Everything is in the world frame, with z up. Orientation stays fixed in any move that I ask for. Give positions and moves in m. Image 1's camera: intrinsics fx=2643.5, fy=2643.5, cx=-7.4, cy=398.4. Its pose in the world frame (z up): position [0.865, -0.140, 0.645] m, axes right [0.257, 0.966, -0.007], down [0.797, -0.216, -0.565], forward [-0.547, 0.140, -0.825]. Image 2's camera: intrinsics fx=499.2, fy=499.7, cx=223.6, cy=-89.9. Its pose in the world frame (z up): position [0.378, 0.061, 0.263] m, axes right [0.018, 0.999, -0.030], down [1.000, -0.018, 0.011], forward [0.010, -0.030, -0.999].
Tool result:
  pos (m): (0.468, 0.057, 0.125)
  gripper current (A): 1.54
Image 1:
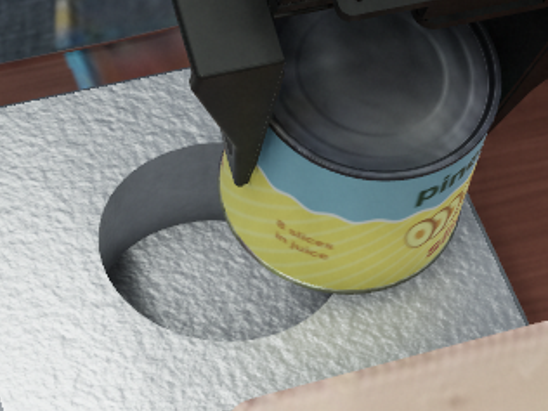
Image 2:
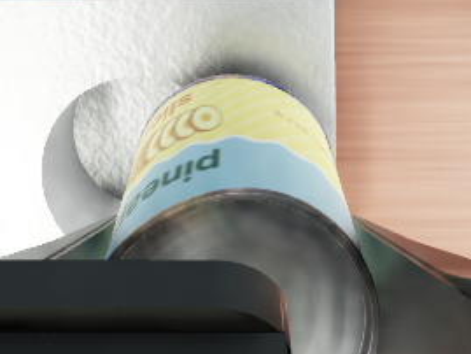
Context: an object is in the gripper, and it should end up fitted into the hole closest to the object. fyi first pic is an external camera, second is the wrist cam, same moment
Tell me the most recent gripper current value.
1.54 A
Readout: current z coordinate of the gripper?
0.125 m
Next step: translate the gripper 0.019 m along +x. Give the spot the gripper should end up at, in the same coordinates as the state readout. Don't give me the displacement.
(0.487, 0.057, 0.125)
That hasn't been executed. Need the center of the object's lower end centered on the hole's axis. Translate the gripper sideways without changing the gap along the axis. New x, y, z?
(0.472, 0.024, 0.125)
